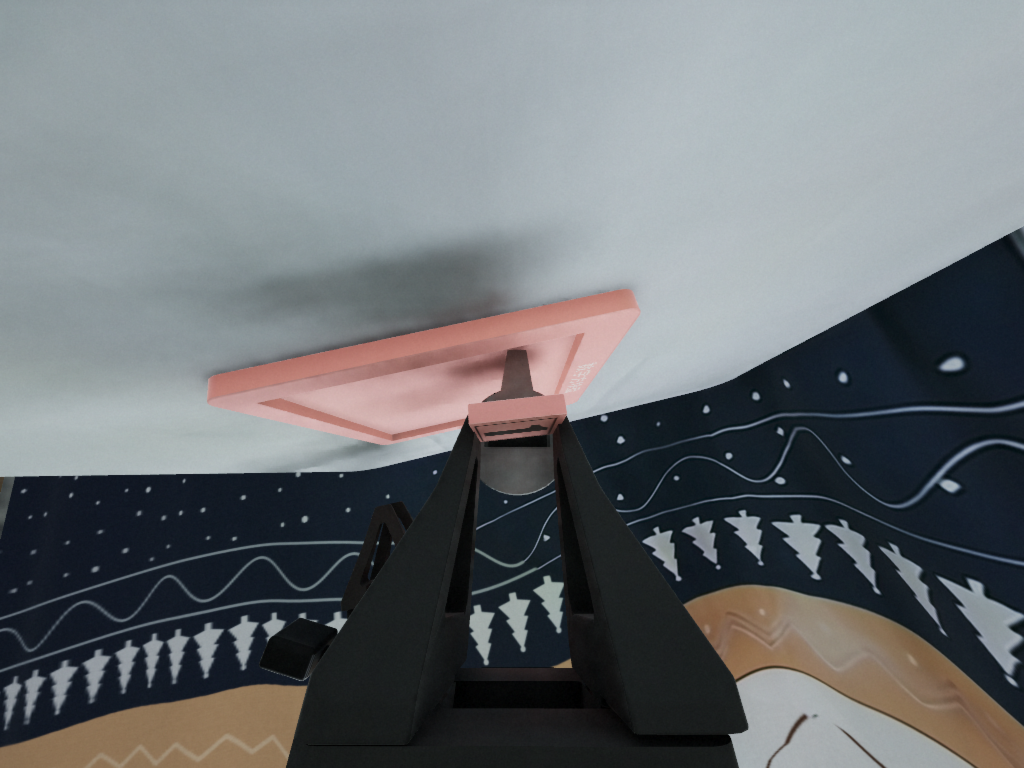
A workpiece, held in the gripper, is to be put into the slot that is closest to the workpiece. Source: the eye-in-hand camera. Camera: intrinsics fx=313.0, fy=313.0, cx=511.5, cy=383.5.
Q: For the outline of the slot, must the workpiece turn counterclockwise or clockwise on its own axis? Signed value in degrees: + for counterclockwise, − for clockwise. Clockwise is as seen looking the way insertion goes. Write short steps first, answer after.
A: Across its leading end, its midline runs from (478, 433) to (554, 425)
Matched to the slot, that would run from (478, 429) to (555, 429)
So it's rolled about 6° counterclockwise
So: -6
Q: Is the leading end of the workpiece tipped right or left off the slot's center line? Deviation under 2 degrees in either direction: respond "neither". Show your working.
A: Leading end at (516, 429)
30 mm back along its center line: (517, 408)
If it were straight, that would be at (515, 415)
The difference has a component of 1.7 px right
At about 3.31 px/mm, that's 1.7 / 3.31 = 0.5 mm
Its rear end leans asin(0.5 / 30) = 1° that way, so its leading end points left
So: neither
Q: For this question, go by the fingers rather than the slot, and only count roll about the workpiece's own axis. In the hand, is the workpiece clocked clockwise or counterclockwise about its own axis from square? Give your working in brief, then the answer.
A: Across its leading end, its midline runs from (478, 433) to (554, 425)
Square in the fingers, that would run from (478, 429) to (555, 429)
So it's rolled about 6° counterclockwise
So: Counterclockwise
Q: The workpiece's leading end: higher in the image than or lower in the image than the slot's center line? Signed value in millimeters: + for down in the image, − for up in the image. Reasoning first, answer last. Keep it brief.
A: Leading end at (516, 429), slot at (517, 438)
Gap along the axis ≈ 27.1 mm
Pushed straight in, it lands at (517, 438)
Its miss has a component of 0.8 px up in the image
Scale that way ≈ 2.12 px/mm
Offset = 0.8 / 2.12 = 0.4 mm
So: -0.4
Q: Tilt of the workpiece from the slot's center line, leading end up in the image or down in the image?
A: Down
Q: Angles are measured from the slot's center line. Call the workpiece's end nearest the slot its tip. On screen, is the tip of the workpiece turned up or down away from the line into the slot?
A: down
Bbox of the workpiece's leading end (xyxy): [478, 417, 556, 442]
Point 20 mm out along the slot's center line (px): (516, 433)
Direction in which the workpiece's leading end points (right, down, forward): [0.01, 0.35, 0.94]
